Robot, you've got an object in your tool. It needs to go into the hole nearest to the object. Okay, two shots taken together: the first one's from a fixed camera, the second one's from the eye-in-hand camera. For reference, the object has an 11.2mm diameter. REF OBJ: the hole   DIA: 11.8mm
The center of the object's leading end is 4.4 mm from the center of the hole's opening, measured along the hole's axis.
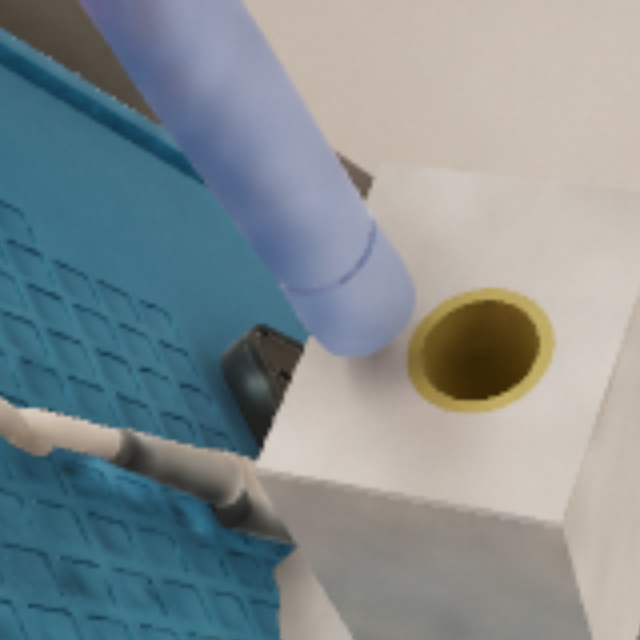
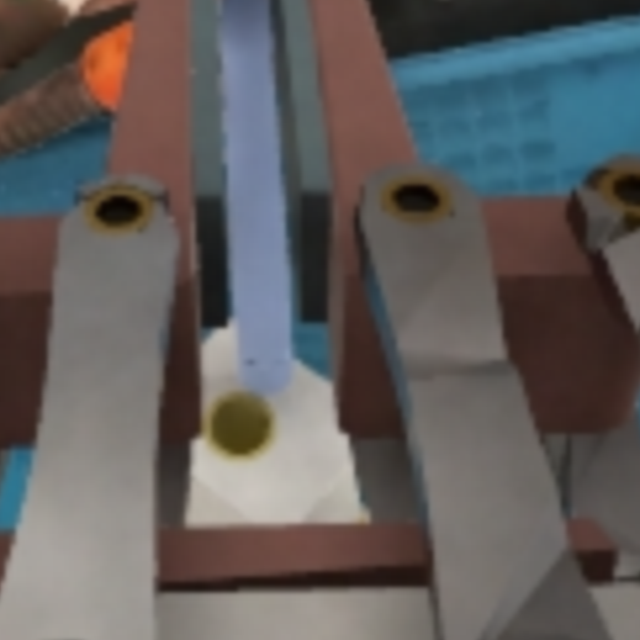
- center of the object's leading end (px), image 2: (265, 375)
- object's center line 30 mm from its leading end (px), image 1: (216, 85)
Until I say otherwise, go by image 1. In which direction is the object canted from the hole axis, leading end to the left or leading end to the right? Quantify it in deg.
right, 8 deg
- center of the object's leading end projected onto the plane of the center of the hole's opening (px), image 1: (380, 345)
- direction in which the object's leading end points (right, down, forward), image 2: [0.10, 0.67, 0.74]
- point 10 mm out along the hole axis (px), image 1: (458, 280)
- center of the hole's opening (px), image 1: (479, 349)
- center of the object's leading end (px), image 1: (368, 315)
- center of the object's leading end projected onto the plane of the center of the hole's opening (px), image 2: (266, 384)
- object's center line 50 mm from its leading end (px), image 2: (255, 209)
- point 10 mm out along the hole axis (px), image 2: (236, 405)
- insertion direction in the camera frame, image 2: [0.11, 0.56, 0.82]
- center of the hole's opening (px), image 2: (239, 426)
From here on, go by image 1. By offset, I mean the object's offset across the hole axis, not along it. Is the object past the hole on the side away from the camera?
Yes
